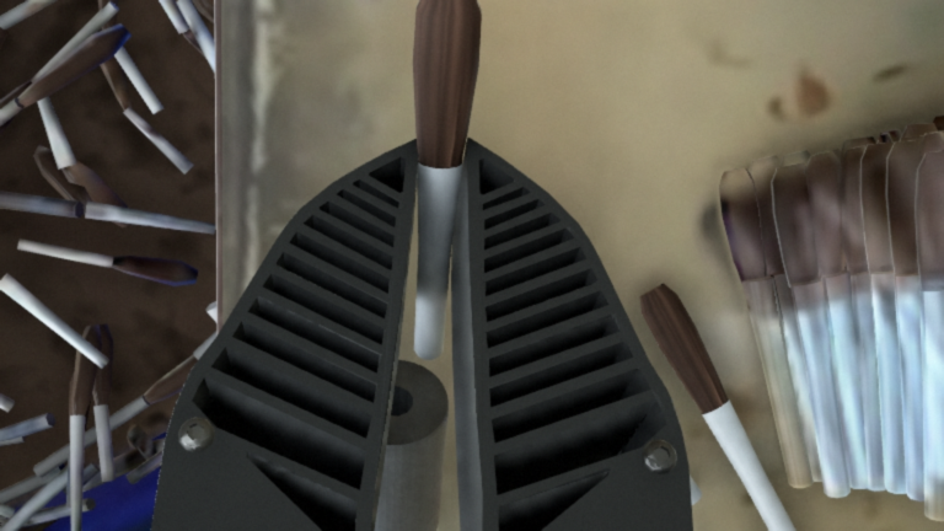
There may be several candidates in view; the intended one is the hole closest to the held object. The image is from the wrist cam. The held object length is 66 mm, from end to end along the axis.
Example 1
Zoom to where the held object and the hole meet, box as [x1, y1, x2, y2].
[290, 130, 620, 460]
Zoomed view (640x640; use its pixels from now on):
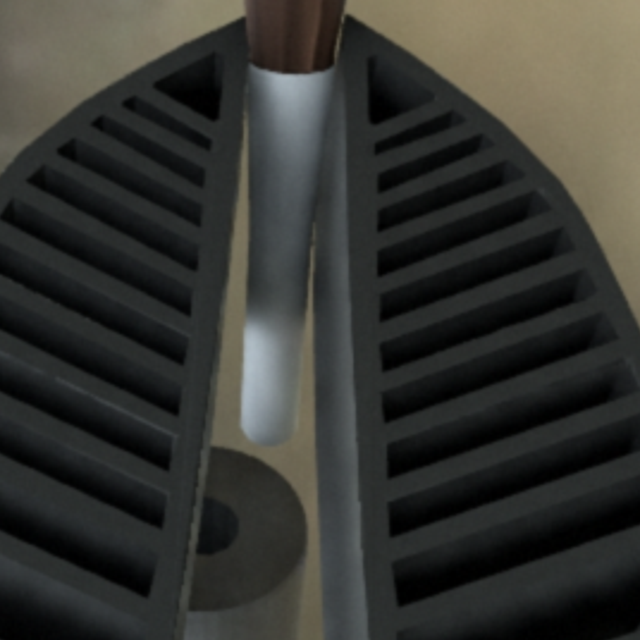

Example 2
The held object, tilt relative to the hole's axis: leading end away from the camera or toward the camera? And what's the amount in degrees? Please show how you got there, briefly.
If it were straight, the held object would be seen about 41° from end-on
It's seen about 37° from end-on
Its tail end leans 41 - 37 = 4° toward the camera, so its leading end points away from the camera
Final answer: 4° away

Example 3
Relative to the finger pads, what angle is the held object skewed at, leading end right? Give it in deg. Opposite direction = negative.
0

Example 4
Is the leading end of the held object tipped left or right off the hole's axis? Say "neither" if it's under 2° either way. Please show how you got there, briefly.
Leading end at (269, 424)
30 mm back along its center line: (284, 164)
If it were straight, that would be at (286, 143)
The difference has a component of 1.9 px left
At about 14.38 px/mm, that's 1.9 / 14.38 = 0.1 mm
Its tail end leans asin(0.1 / 30) = 0° that way
Final answer: neither

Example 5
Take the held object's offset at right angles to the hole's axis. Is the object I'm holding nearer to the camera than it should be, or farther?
It's farther than it should be.

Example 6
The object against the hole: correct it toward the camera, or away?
toward the camera

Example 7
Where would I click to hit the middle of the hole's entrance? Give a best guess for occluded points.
(202, 525)

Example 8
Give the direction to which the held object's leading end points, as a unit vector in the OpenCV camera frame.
[-0.06, 0.66, 0.75]

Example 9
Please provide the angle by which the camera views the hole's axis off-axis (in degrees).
38

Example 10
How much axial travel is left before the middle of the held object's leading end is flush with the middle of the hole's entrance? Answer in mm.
2.6 mm

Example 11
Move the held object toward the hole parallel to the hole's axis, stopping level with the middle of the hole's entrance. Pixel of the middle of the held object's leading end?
(267, 445)
